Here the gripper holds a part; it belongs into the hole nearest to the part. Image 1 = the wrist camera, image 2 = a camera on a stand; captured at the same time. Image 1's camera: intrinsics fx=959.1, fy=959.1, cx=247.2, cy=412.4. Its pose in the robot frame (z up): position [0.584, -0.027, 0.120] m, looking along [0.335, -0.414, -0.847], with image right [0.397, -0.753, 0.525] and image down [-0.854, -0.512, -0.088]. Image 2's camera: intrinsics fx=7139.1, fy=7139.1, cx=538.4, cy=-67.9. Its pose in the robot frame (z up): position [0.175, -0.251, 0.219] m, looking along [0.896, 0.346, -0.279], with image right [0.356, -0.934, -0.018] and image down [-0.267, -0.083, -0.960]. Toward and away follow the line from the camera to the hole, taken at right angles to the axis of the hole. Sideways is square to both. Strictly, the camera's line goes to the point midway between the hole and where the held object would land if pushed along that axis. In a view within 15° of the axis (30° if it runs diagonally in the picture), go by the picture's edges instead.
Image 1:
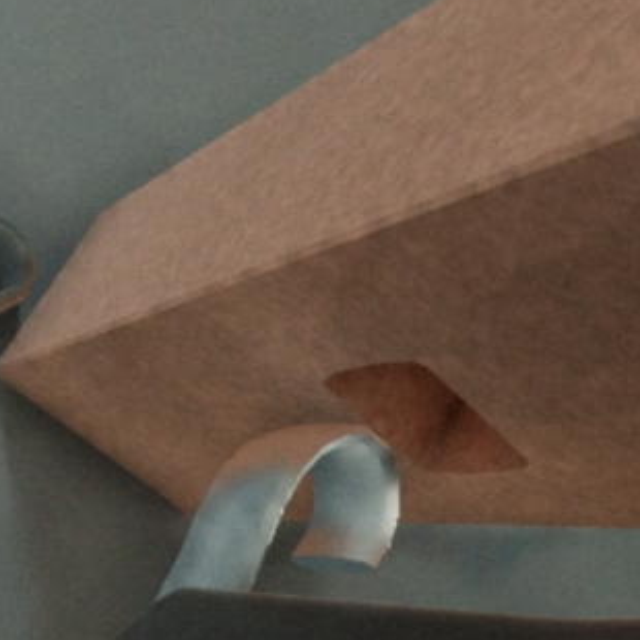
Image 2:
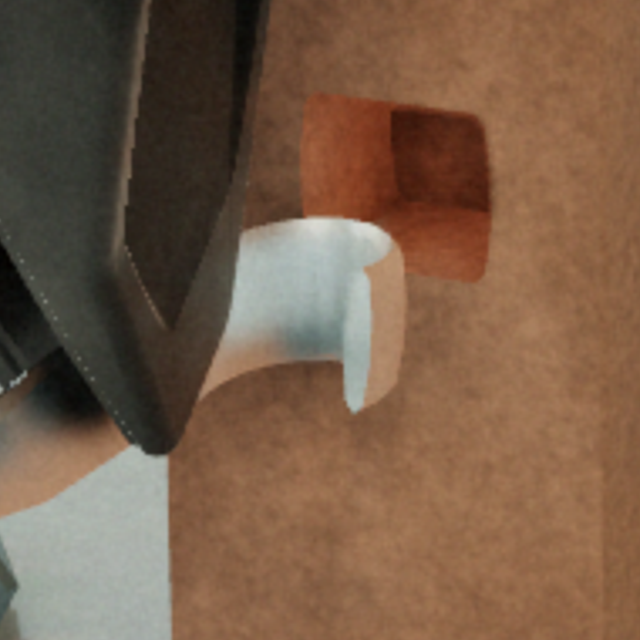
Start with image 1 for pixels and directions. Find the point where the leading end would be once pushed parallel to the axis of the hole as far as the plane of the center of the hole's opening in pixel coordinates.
(352, 415)
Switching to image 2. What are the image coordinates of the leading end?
(359, 289)
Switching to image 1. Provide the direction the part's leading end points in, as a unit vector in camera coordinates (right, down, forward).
[0.44, -0.81, 0.39]
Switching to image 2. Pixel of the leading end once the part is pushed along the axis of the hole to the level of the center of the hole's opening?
(373, 279)
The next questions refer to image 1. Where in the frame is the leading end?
(341, 435)
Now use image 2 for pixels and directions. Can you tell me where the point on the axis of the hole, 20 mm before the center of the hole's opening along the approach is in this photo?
(264, 273)
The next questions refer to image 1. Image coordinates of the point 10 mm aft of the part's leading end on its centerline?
(292, 536)
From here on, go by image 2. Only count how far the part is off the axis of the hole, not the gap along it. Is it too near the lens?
No
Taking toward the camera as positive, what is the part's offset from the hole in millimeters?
-5.8 mm
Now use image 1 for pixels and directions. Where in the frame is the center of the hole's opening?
(422, 421)
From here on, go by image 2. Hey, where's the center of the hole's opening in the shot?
(395, 187)
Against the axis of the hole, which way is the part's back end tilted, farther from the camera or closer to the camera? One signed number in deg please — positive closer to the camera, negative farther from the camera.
1
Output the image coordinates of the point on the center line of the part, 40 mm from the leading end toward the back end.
(86, 458)
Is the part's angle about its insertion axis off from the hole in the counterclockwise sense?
No.
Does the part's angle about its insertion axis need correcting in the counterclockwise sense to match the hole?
Yes.
